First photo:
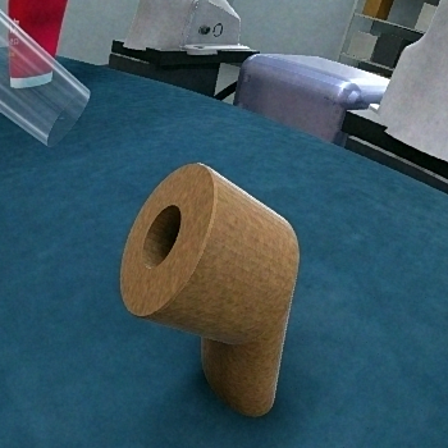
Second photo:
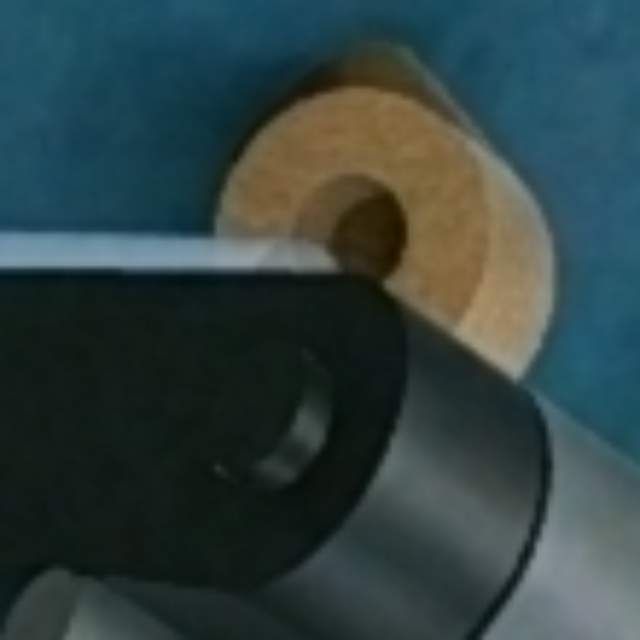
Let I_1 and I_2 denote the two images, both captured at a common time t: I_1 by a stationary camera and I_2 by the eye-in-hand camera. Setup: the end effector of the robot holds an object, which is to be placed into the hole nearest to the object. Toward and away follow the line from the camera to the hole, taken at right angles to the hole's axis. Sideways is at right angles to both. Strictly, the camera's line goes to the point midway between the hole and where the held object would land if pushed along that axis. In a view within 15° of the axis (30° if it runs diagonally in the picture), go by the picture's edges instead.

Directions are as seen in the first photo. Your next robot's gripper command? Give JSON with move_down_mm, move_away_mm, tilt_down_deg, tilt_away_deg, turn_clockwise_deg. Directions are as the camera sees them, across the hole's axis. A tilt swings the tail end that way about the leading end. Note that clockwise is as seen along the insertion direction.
{"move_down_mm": 10.5, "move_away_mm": 8.7, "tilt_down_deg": 5, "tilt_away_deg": 10, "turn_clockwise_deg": 0}
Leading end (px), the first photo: [67, 117]
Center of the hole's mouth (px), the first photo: [160, 236]
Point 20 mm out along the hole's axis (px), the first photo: [82, 197]
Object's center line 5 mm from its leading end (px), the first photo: [46, 100]
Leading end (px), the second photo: [296, 291]
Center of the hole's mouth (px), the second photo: [349, 234]
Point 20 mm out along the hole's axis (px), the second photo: [293, 198]
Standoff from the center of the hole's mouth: 0.032 m
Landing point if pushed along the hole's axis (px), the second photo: [388, 344]
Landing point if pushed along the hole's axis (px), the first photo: [201, 199]
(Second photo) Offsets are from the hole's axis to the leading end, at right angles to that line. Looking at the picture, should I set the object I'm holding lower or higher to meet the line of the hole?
higher
